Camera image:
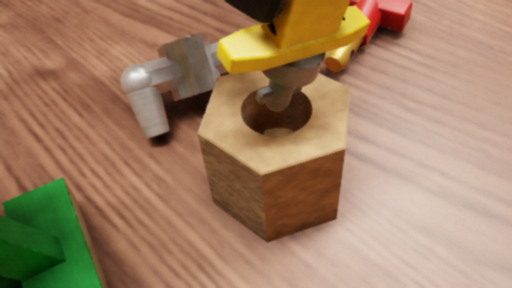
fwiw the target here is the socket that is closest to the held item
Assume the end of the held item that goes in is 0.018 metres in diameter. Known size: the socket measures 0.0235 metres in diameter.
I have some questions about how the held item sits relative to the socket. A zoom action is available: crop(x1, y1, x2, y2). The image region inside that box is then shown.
crop(160, 0, 380, 220)
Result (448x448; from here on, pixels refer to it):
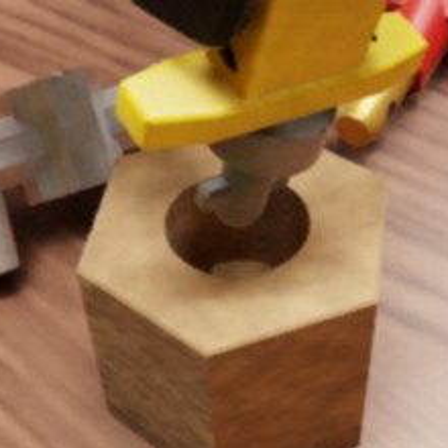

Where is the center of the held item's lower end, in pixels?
(234, 214)

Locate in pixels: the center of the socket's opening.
(236, 222)

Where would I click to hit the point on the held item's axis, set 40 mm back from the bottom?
(302, 6)

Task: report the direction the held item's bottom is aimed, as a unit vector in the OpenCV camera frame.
[-0.18, 0.58, 0.79]

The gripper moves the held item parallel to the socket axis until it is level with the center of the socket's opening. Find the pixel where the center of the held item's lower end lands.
(235, 228)

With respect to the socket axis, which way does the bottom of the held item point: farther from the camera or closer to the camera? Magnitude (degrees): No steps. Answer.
Farther, 5°

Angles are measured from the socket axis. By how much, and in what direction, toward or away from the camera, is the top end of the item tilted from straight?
5° toward the camera

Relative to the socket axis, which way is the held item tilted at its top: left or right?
Right

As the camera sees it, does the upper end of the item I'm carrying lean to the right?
Yes
